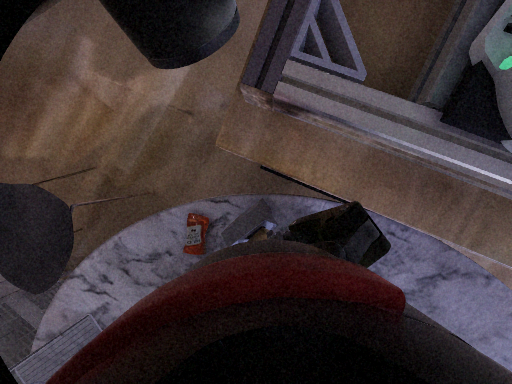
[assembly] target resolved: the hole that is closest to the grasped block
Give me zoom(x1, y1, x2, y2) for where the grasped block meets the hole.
zoom(210, 190, 310, 290)
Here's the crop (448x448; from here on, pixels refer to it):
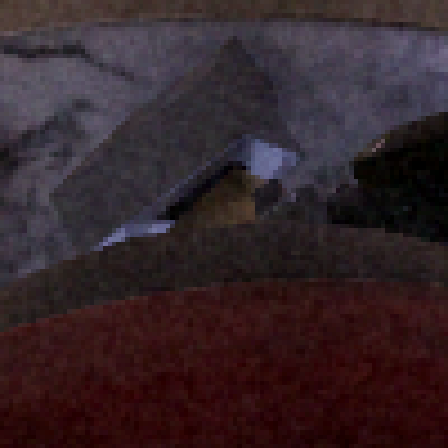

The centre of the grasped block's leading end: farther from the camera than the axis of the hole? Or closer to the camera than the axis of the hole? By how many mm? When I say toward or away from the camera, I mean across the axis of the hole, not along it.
Hard to tell from this view: probably between 10.0 mm closer and 10.0 mm farther. A closer look or another angle would help.

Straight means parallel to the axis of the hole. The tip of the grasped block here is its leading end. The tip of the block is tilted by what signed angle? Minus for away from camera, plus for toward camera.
-17°

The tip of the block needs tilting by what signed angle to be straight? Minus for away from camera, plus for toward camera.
+17°

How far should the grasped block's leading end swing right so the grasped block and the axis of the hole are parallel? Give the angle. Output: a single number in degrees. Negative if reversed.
-1

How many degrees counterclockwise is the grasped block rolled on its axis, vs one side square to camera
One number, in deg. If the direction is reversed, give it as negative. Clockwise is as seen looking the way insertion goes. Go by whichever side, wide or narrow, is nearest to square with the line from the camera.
22

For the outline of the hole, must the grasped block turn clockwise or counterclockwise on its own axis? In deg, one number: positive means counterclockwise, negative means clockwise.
-5

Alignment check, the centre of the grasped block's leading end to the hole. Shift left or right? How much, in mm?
left, 1.6 mm

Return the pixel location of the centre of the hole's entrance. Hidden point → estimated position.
(201, 193)

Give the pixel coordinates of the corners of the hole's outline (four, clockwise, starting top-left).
(148, 221), (231, 161), (251, 166), (174, 222)

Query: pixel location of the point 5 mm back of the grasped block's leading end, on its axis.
(224, 221)

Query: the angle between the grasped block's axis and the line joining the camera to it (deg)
60°

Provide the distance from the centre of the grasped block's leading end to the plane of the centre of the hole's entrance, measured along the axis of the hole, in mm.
4.7 mm

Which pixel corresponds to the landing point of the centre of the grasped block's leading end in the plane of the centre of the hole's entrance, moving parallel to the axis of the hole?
(206, 189)

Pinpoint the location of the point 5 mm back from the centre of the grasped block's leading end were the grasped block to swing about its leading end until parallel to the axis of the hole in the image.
(226, 222)
